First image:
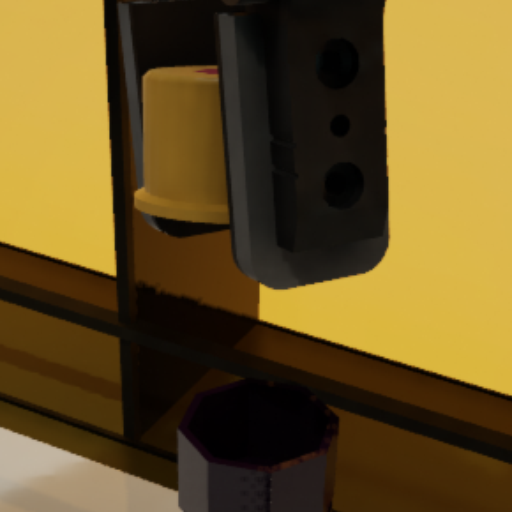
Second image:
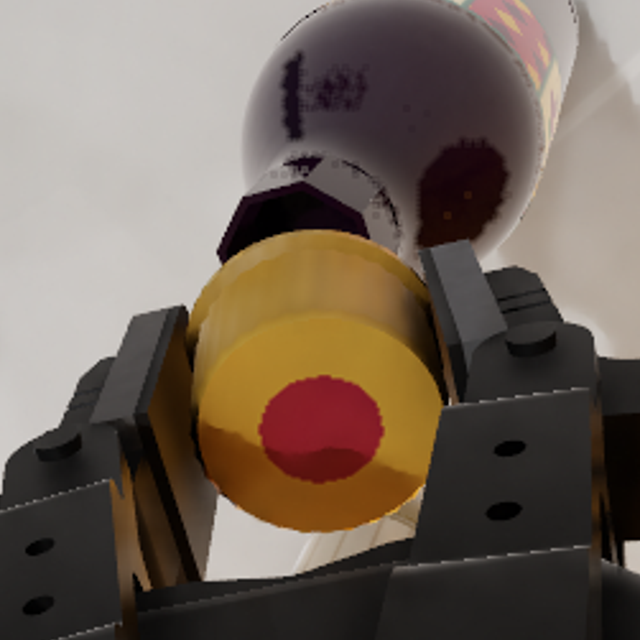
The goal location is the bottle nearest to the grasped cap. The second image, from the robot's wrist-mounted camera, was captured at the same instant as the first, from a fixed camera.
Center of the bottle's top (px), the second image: (297, 263)

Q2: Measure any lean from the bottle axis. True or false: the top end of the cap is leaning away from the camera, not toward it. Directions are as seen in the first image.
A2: True

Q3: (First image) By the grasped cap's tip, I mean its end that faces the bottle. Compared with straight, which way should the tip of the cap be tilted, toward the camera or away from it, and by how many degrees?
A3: Away from the camera, 17°
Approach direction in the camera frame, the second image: [0.26, -0.41, 0.87]

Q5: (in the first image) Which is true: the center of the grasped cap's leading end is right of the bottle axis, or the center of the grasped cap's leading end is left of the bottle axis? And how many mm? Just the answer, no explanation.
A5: Left, 3 mm

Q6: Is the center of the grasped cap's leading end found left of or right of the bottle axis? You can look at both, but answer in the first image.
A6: Left

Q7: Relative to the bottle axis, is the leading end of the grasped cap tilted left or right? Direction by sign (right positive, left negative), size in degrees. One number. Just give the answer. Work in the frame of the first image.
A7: +1
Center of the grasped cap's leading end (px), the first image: (242, 205)
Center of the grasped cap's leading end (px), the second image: (314, 350)
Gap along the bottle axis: 33 mm
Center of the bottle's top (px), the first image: (259, 422)
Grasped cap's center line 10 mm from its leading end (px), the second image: (317, 388)
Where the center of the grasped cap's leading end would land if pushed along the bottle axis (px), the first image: (239, 382)
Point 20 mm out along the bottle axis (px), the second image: (259, 311)
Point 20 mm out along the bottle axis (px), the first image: (262, 316)

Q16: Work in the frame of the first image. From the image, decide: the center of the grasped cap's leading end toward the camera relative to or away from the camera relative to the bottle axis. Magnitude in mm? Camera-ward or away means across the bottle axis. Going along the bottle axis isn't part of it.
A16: Away, 11 mm

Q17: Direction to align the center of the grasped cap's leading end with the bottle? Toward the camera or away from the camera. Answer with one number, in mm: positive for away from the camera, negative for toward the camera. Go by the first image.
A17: -11
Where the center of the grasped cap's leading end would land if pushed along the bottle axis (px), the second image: (371, 264)
